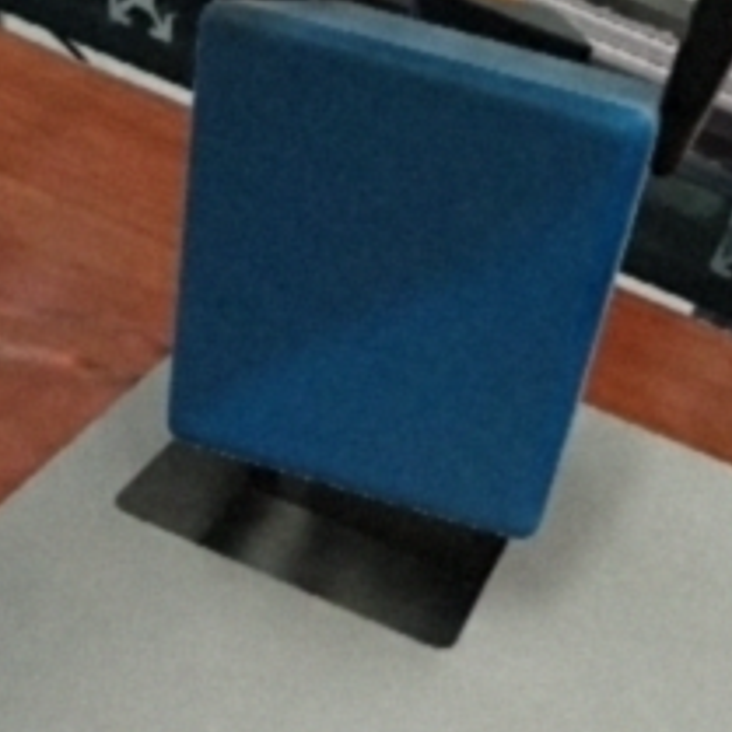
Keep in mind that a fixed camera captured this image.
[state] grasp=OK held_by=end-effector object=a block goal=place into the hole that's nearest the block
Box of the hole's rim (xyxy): [106, 344, 548, 654]
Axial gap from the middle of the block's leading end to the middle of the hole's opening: 5.9 mm
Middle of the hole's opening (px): (348, 482)
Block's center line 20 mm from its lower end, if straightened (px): (444, 221)
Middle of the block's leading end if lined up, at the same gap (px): (360, 430)
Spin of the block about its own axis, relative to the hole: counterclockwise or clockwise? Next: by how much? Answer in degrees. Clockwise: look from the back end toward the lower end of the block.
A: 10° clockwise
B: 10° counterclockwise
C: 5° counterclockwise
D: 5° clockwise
C
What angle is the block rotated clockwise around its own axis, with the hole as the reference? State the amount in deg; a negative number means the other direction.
-5
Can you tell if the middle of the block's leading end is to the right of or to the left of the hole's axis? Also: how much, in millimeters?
2.6 mm right
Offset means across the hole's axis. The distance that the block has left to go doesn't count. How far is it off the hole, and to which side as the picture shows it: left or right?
2.6 mm to the right
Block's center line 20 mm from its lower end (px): (437, 200)
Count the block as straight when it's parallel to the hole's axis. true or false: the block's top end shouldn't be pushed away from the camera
true
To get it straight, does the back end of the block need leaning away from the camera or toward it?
Toward the camera
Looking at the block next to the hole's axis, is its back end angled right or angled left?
Left
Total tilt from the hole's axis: 14°
